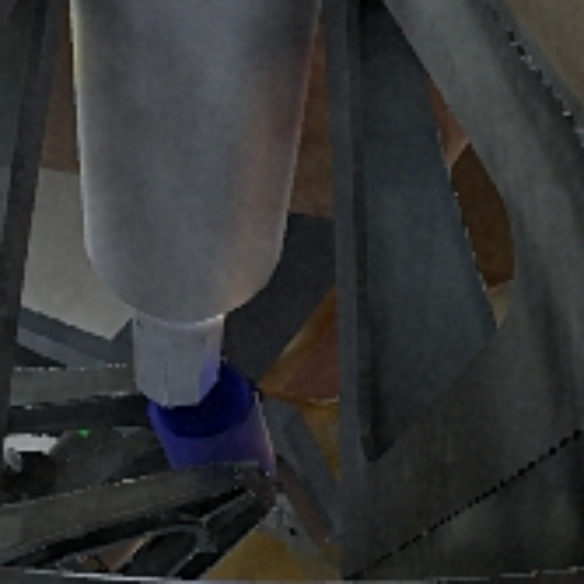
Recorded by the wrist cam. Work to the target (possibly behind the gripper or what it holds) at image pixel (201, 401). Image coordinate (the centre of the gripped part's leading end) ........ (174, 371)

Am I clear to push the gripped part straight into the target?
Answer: Not yet. Swing the gripped part's rear end 12° left and 10° to the far side, pivoting on its leading end. Shift the gripped part 2.5 mm right and 3.0 mm to the near side. Then guide it straight in.
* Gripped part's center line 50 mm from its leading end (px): (184, 144)
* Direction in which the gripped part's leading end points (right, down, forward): [-0.05, 0.76, 0.65]
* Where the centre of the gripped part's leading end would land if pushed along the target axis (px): (182, 392)
